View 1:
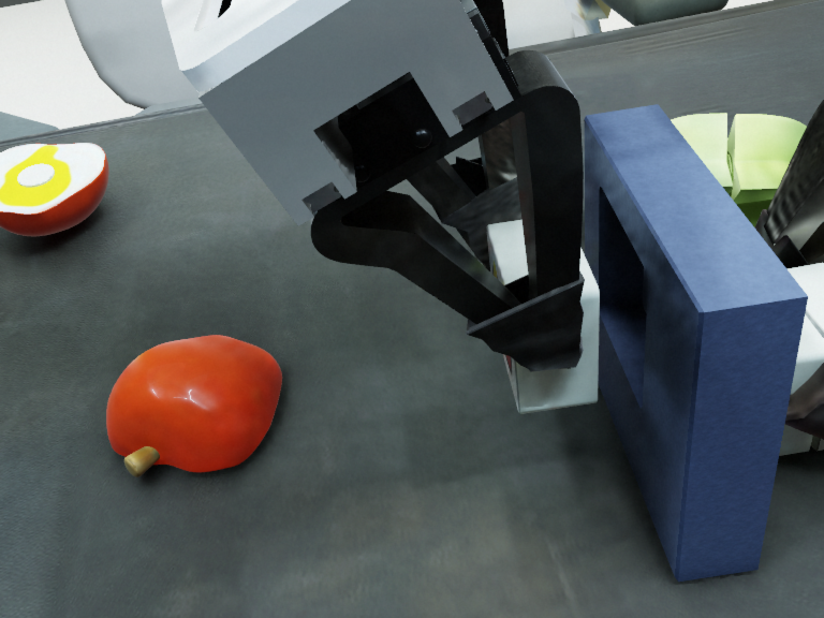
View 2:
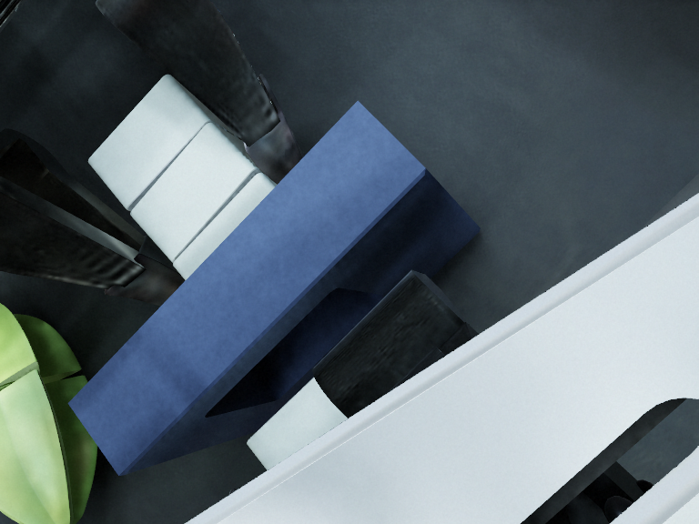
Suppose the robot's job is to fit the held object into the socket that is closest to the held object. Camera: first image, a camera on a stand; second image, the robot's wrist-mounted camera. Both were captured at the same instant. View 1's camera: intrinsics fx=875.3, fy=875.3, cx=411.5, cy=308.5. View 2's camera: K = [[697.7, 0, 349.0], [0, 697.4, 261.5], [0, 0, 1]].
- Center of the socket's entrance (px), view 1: (620, 295)
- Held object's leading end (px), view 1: (581, 306)
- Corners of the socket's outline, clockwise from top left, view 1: (599, 183), (648, 273), (642, 412), (598, 312)
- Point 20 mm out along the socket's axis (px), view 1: (544, 307)
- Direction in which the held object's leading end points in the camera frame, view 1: [0.99, -0.14, 0.00]
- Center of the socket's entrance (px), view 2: (302, 351)
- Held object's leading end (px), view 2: (328, 384)
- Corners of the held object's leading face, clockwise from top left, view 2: (242, 444), (356, 334), (400, 333), (305, 423)
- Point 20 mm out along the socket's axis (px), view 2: (355, 413)
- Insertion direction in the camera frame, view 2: [-0.65, -0.71, 0.27]
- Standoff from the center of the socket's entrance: 9.9 mm
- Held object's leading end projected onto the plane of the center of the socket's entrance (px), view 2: (303, 354)
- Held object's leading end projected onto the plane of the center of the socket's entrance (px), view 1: (618, 300)
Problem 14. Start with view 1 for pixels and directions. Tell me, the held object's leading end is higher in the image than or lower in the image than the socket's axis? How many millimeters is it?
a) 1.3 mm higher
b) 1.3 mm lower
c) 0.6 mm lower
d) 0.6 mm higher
b
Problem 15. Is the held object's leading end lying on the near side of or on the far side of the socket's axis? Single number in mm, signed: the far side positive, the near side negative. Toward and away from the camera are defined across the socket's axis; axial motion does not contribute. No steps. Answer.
2.7
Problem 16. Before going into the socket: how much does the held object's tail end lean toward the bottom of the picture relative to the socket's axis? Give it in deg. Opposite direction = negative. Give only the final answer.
-1
